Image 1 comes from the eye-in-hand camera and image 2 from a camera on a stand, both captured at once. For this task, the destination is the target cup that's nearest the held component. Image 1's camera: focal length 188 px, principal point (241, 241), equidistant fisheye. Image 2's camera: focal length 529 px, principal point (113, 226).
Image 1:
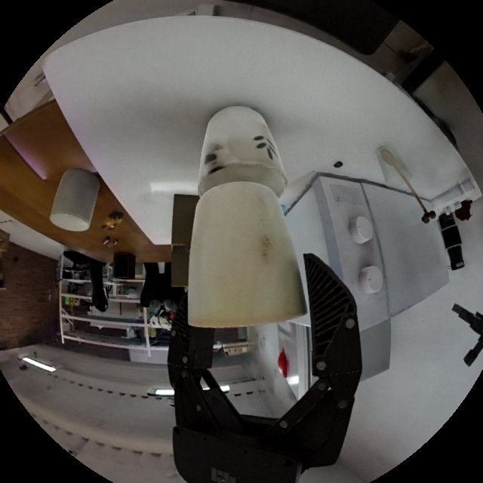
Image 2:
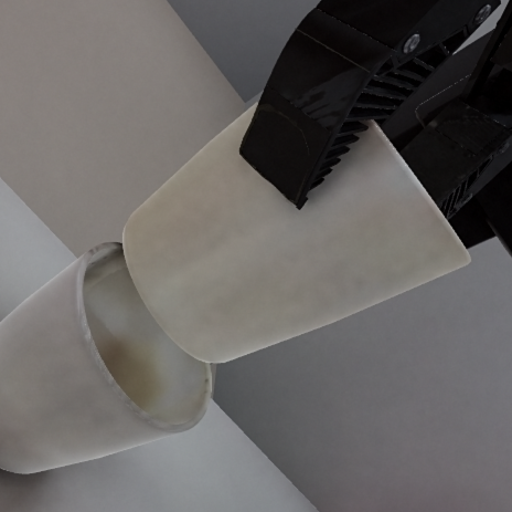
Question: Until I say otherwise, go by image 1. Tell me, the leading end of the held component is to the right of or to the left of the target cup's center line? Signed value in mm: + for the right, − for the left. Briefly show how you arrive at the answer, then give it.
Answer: Leading end at (237, 204), target cup at (243, 191)
Gap along the axis ≈ 17.2 mm
Pushed straight in, it lands at (236, 187)
Its miss has a component of 6.5 px to the left
Scale that way ≈ 1.13 px/mm
Offset = 6.5 / 1.13 = 5.8 mm
Answer: -5.8
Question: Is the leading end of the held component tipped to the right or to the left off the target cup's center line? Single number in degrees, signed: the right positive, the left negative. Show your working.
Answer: Leading end at (237, 204)
50 mm back along its center line: (243, 264)
If it were straight, that would be at (242, 265)
The difference has a component of 0.7 px to the right
At about 1.36 px/mm, that's 0.7 / 1.36 = 0.5 mm
Its back end leans asin(0.5 / 50) = 1° that way, so its leading end points to the left
Answer: -1
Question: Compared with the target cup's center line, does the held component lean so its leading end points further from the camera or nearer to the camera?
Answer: Further
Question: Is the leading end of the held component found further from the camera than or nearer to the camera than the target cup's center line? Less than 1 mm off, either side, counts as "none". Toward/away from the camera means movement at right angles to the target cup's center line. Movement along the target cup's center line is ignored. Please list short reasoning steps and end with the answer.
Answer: Image 1: leading end at (237, 204), target cup at (243, 191)
Image 2: leading end at (174, 287), target cup at (151, 328)
Let g be the gap along the axis, d the offset away from image 1's camera, and s the offset to the right in image 1
s ≈ -5.8 mm
In image 1 it looks 10.4 mm out along the axis: 0.85 g + 0.52 d + 0.01 s = 10.4
In image 2 it looks 15.8 mm out along the axis: 0.85 g - 0.39 d + 0.35 s = 15.8
Solving: g = 17.3 mm, d = -8.1 mm
Answer: Nearer
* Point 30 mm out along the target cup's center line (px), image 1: (246, 222)
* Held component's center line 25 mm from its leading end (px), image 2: (226, 255)
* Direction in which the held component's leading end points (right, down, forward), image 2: [-0.73, 0.53, 0.43]
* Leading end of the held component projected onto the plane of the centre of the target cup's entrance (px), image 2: (142, 305)
